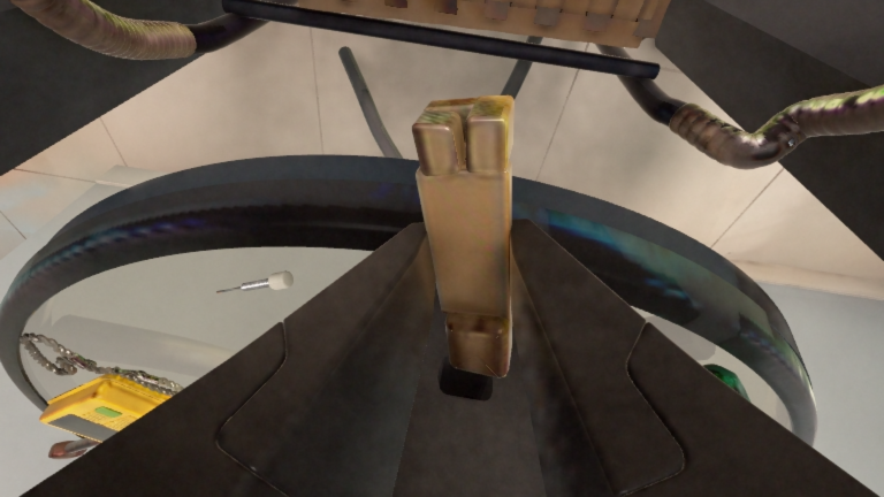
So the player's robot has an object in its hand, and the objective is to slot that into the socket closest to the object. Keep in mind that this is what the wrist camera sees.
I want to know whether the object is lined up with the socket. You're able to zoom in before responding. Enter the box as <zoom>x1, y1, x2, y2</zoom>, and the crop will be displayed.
<zoom>210, 10, 680, 480</zoom>
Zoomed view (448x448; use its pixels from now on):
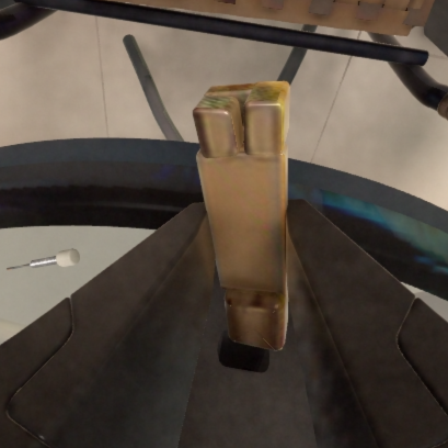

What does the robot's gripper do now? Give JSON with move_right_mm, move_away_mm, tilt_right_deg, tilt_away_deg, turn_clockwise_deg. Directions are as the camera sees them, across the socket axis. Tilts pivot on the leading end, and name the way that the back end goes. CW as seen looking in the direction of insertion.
{"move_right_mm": -2.9, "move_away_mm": 9.8, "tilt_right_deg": 13, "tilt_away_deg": -1, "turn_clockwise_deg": 0}
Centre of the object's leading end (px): (259, 331)
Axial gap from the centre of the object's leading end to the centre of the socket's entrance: 30.7 mm
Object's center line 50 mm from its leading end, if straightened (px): (306, 183)
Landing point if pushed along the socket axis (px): (243, 378)
